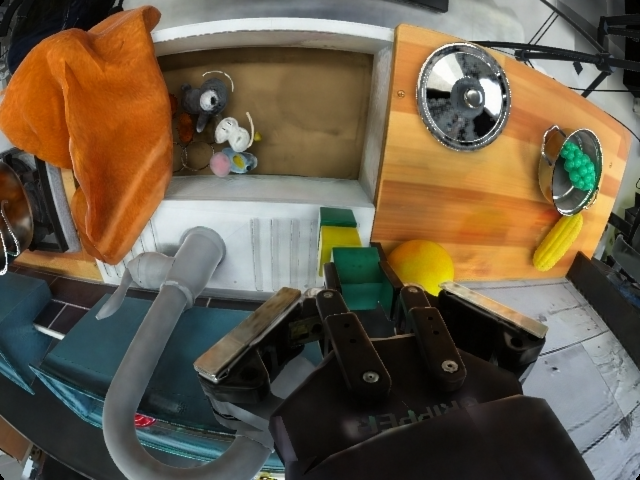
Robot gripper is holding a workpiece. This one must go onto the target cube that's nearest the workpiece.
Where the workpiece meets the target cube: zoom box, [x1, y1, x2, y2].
[270, 200, 410, 340]
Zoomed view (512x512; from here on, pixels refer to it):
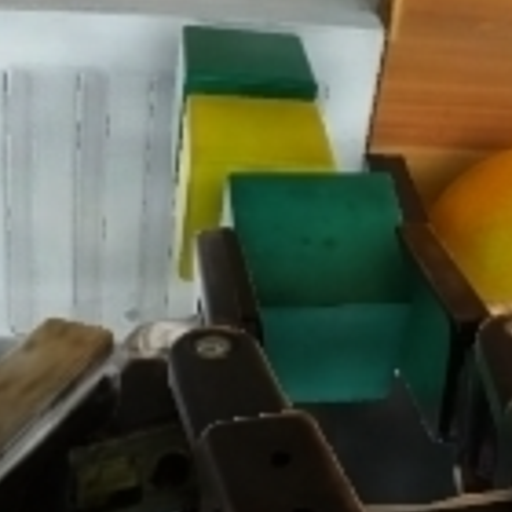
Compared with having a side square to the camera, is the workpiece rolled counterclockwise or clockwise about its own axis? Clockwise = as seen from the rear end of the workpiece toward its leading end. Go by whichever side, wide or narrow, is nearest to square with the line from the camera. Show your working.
Across its leading end, its midline runs from (220, 227) to (374, 225)
Square to the camera, that would run from (220, 240) to (376, 212)
So it's rolled about 14° clockwise
Answer: clockwise
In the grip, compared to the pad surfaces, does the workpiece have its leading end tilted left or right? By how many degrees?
0°
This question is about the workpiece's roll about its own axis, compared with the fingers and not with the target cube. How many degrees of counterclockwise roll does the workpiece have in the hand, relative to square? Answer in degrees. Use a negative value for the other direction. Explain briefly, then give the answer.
Across its leading end, its midline runs from (220, 227) to (374, 225)
Square in the fingers, that would run from (219, 229) to (375, 223)
So it's rolled about 2° clockwise
Answer: -2
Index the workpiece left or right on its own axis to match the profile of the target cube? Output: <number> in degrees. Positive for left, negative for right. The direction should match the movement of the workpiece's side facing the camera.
-2
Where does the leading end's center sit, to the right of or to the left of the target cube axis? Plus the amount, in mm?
right, 8.0 mm
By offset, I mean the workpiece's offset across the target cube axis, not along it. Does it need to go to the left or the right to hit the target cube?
left
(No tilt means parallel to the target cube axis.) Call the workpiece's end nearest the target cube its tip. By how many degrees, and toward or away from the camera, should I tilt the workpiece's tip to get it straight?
14 degrees, away from the camera.
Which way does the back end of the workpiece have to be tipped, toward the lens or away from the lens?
Toward the lens
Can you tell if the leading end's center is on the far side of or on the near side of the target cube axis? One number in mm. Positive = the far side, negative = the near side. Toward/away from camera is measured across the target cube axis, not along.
-7.2
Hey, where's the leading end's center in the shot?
(298, 226)
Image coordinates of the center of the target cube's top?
(256, 228)
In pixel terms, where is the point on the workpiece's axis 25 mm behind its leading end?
(317, 337)
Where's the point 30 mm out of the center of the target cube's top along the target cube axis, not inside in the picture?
(272, 326)
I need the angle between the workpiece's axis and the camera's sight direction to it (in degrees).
50°
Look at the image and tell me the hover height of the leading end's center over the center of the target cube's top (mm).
12.1 mm
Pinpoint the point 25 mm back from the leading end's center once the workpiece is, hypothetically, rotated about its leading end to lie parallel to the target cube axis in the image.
(317, 312)
